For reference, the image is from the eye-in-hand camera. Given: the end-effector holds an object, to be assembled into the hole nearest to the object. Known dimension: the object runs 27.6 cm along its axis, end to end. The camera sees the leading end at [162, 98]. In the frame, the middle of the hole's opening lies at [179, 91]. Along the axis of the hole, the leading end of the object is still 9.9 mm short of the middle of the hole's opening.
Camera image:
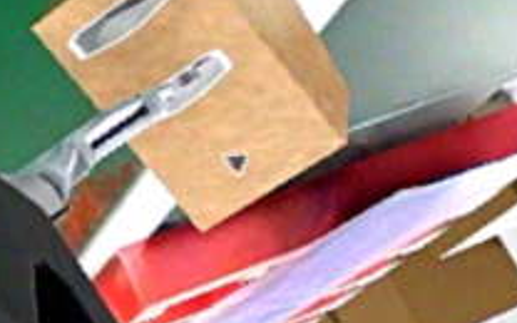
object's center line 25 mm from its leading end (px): [132, 116]
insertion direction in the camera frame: [0.24, -0.36, 0.90]
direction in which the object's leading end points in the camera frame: [0.32, -0.12, 0.94]
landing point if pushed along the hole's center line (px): [169, 81]
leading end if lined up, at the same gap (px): [172, 109]
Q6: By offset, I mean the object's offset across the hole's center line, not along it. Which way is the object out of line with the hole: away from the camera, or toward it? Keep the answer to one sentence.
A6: It is out of line toward the camera.
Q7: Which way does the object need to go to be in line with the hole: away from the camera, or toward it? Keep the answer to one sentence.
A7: It needs to go away from the camera.
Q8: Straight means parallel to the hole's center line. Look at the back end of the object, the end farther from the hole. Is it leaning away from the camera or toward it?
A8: Toward it
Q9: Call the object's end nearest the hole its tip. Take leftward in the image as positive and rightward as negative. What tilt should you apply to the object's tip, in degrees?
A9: 9°
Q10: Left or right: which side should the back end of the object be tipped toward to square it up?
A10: Right
